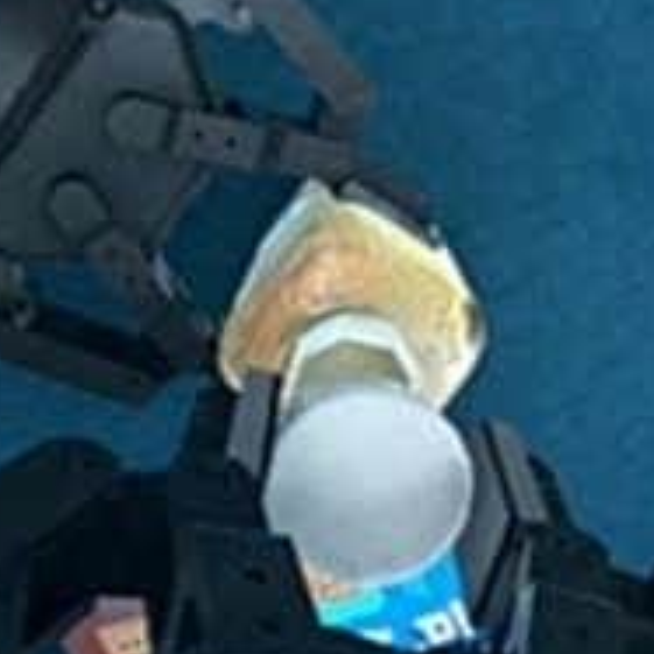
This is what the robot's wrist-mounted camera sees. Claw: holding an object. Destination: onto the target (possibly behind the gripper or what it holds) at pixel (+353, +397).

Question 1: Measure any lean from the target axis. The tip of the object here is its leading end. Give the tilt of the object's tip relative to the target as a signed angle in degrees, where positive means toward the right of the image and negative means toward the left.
-5.9°
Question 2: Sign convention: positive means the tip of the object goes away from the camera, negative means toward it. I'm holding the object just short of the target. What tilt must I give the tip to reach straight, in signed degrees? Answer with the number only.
-12.3
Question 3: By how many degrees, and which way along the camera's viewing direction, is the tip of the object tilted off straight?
12.3° away from the camera
